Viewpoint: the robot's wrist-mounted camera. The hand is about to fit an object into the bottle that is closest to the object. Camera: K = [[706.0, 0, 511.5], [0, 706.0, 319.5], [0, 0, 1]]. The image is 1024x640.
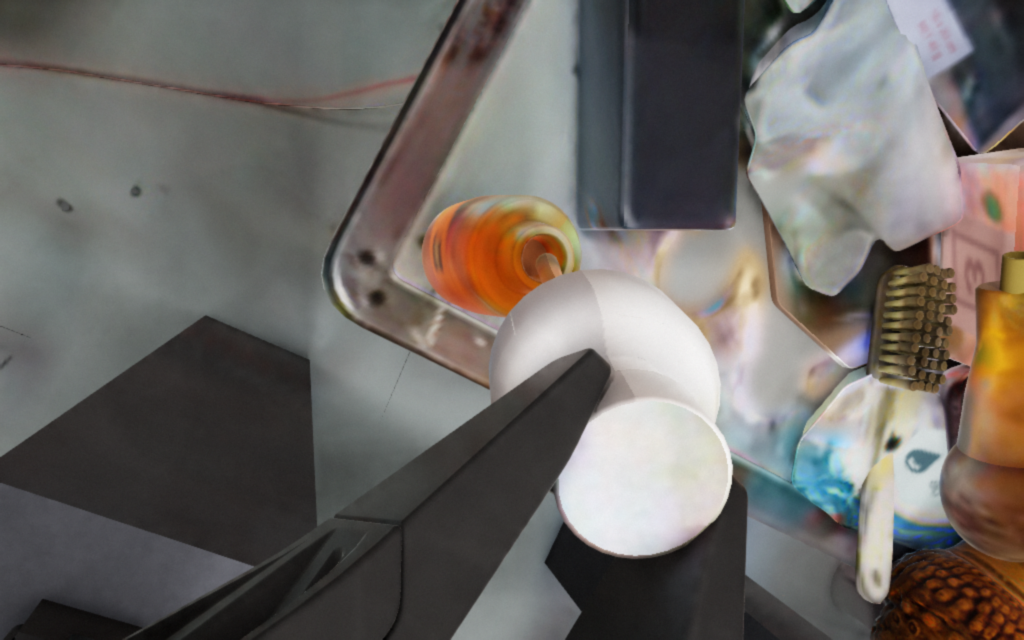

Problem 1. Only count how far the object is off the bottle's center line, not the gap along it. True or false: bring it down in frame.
False

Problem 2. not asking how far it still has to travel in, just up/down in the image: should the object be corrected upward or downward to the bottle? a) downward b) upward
b

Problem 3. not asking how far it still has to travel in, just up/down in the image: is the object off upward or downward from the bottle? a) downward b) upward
a

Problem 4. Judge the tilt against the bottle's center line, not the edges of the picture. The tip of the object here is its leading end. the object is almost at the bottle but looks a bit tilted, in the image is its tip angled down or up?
its tip is angled up.

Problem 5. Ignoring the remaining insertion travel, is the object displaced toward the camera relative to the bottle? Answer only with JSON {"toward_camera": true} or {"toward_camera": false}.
{"toward_camera": true}

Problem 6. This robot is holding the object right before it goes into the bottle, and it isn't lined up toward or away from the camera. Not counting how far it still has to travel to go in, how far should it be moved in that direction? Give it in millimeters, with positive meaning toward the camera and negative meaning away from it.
-2 mm

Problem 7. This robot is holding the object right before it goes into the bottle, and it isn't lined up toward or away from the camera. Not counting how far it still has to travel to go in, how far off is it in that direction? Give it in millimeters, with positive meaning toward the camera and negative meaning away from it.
+2 mm

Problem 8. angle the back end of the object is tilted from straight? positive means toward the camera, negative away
+13°

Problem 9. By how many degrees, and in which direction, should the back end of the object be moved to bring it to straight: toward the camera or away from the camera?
13°, away from the camera
